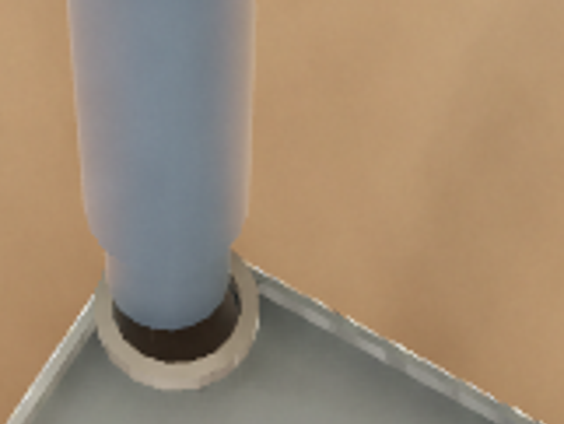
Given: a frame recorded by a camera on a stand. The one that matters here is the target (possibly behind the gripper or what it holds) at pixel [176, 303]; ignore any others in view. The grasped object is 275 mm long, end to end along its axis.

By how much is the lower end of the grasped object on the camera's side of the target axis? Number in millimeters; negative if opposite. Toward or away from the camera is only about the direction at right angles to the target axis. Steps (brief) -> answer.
Bottom at (168, 272), target at (176, 303)
Gap along the axis ≈ 0.5 mm
Pushed straight in, it lands at (168, 275)
Its miss has a component of 29.0 px away from the camera
Scale that way ≈ 9.07 px/mm
Offset = 29.0 / 9.07 = 3.2 mm
So: -3.2

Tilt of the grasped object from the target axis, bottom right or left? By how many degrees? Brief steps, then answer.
Bottom at (168, 272)
50 mm back along its center line: (162, 42)
If it were straight, that would be at (157, 45)
The difference has a component of 5.8 px right
At about 11.59 px/mm, that's 5.8 / 11.59 = 0.5 mm
Its tail end leans asin(0.5 / 50) = 1° that way, so its bottom points left
So: left, 1°
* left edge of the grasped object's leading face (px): (105, 275)
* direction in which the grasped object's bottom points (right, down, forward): [0.10, 0.38, 0.92]
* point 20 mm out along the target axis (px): (173, 222)
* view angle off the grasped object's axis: 24°
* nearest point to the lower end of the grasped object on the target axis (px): (176, 301)
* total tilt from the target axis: 1°
